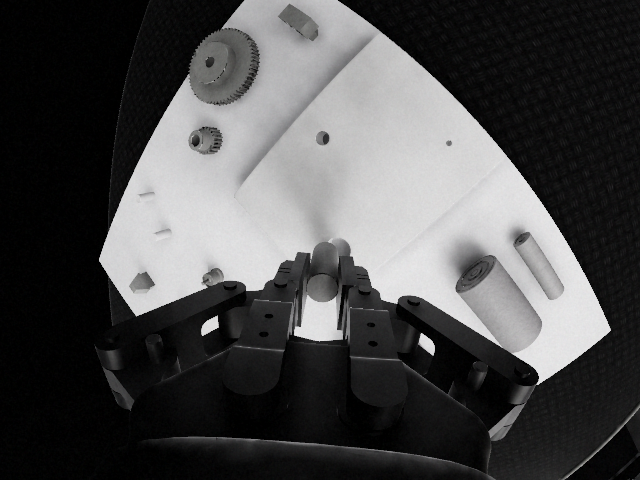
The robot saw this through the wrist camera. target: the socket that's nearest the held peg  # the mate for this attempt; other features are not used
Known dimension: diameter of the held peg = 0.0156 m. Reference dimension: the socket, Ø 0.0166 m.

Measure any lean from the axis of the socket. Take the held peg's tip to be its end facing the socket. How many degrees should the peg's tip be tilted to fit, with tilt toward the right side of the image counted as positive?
16°
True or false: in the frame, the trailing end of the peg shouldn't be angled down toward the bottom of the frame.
True
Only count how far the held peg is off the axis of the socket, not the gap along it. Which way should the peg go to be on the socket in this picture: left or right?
right
